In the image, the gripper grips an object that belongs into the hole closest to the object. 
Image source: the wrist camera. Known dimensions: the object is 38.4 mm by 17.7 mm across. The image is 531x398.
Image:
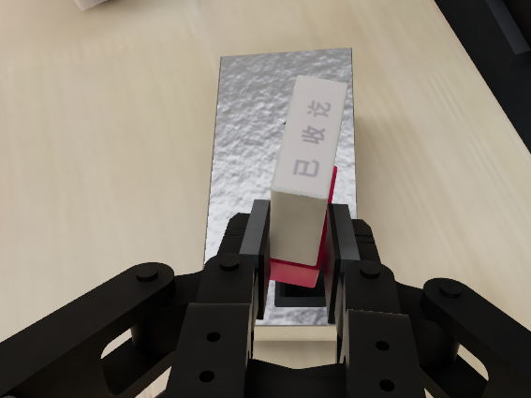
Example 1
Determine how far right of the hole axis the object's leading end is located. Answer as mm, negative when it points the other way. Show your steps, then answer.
Bottom at [300, 235], hole at [303, 249]
Gap along the axis ≈ 16.7 mm
Pushed straight in, it lands at [304, 249]
Its miss has a component of 0.7 px right
Scale that way ≈ 2.42 px/mm
Offset = 0.7 / 2.42 = 0.3 mm
Answer: 0.3

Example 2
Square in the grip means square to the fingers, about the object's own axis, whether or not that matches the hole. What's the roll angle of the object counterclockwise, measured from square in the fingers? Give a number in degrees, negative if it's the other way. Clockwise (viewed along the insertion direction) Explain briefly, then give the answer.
Across its bottom, its midline runs from [277, 231] to [323, 240]
Square in the fingers, that would run from [276, 234] to [323, 237]
So it's rolled about 8° clockwise
Answer: -8

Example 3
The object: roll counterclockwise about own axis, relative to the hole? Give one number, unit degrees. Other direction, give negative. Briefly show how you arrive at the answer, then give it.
Across its bottom, its midline runs from [277, 231] to [323, 240]
Matched to the hole, that would run from [276, 235] to [323, 236]
So it's rolled about 10° clockwise
Answer: -10

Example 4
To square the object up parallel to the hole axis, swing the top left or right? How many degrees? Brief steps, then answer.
Bottom at [300, 235]
50 mm back along its center line: [307, 166]
If it were straight, that would be at [280, 173]
The difference has a component of 28.3 px right
At about 3.74 px/mm, that's 28.3 / 3.74 = 7.6 mm
Its top leans asin(7.6 / 50) = 9° that way, so its bottom points left
Answer: 9° left
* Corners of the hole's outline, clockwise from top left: [281, 205], [326, 204], [327, 296], [279, 297]
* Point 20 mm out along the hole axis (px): [298, 232]
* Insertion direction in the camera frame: [0.11, 0.31, 0.94]
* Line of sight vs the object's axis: 22°
